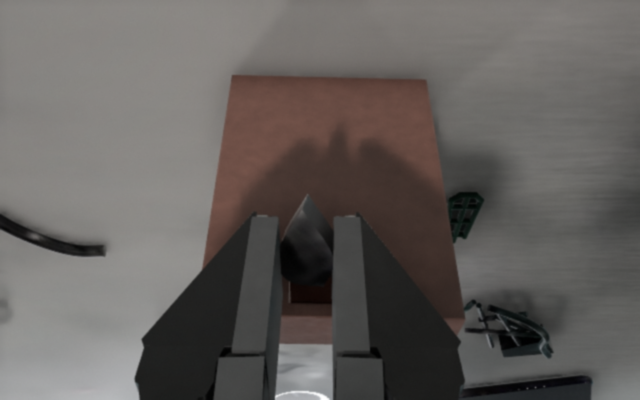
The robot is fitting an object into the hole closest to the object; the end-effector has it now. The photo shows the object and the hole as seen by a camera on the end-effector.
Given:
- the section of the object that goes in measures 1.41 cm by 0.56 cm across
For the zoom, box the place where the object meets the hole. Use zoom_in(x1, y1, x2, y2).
zoom_in(210, 160, 420, 370)
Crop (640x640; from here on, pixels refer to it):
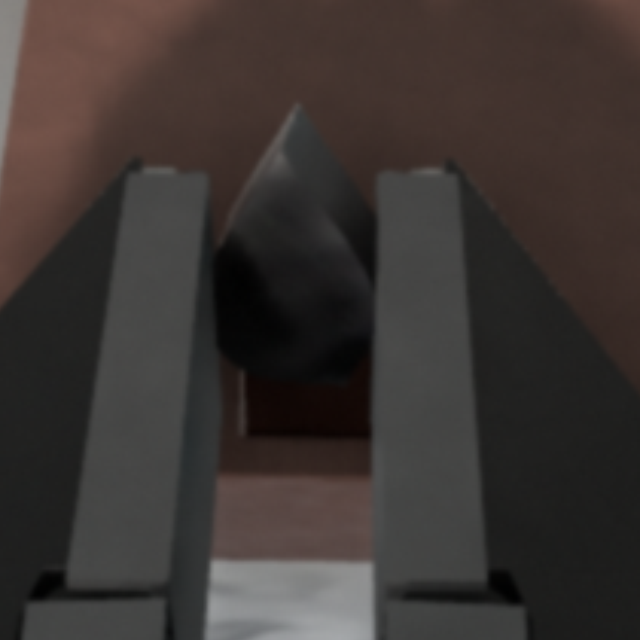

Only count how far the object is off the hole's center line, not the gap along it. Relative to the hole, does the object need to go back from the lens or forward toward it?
Back from the lens, 3.1 mm.

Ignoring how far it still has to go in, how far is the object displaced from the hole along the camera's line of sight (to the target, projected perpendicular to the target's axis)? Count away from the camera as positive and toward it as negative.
-3.1 mm

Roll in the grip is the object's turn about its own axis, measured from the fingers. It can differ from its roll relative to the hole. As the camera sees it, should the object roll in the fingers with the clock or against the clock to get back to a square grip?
against the clock

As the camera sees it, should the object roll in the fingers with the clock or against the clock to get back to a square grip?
against the clock

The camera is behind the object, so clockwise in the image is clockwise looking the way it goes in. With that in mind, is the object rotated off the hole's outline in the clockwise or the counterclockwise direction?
It's rotated off in the clockwise direction.

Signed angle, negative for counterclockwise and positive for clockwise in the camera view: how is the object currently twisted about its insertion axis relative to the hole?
11.7°

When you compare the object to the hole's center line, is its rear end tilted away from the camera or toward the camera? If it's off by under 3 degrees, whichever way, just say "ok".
Away

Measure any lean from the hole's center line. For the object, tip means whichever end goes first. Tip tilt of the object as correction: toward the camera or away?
As correction, the tip should be tilted 12.4° away from the camera.
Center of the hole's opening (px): x=334, y=396
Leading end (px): x=294, y=358
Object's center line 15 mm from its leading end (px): x=297, y=228
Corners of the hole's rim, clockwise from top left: x=242, y=353, x=427, y=356, x=430, y=439, x=238, y=436
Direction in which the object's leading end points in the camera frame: [-0.03, 0.76, 0.65]
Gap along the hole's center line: 12.0 mm
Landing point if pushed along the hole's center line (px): x=293, y=425
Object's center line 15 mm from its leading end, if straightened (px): x=295, y=261
